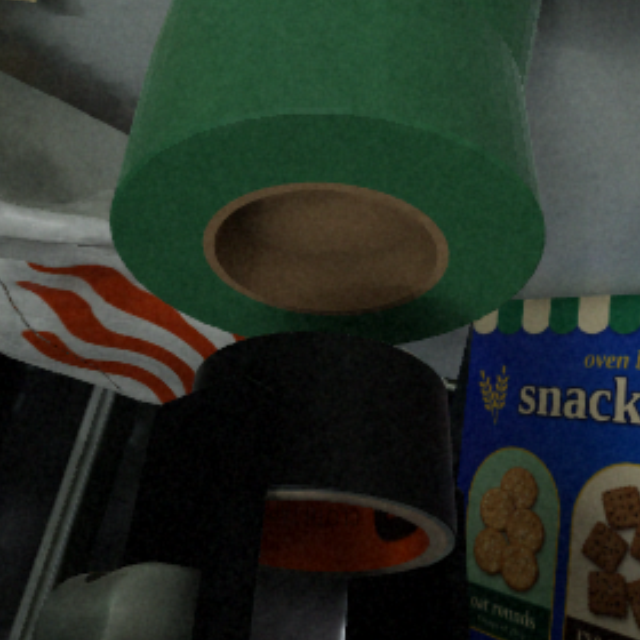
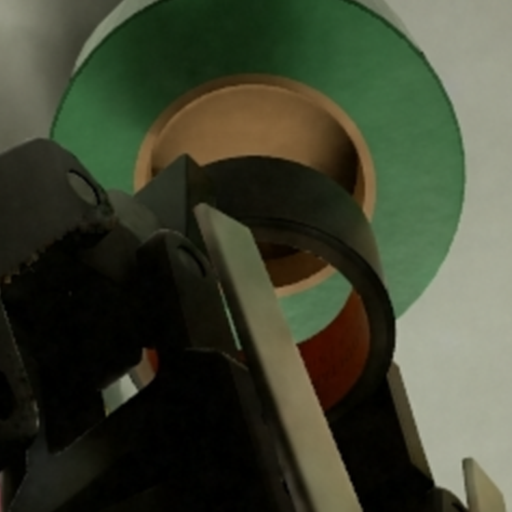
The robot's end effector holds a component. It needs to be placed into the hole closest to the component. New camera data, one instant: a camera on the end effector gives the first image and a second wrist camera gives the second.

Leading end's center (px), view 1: (320,394)
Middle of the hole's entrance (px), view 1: (325,257)
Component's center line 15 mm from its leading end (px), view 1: (316,475)
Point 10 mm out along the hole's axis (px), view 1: (323,299)
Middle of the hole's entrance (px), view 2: (255,191)
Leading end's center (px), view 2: (255,267)
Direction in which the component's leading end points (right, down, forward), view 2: [-0.01, -0.48, 0.88]
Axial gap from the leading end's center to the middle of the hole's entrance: 31.7 mm
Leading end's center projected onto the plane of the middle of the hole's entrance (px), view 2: (254,204)
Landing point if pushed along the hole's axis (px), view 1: (327,250)
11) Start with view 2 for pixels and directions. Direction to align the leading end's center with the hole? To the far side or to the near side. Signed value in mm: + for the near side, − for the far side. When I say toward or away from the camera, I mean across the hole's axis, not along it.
2.9
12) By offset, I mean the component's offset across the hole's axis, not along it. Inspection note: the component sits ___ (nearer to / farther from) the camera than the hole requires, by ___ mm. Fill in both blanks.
Farther from, 2.9 mm
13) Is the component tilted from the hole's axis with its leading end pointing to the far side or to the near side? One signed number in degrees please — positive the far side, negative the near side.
-4.2
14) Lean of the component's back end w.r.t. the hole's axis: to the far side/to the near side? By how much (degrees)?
4.2° to the far side
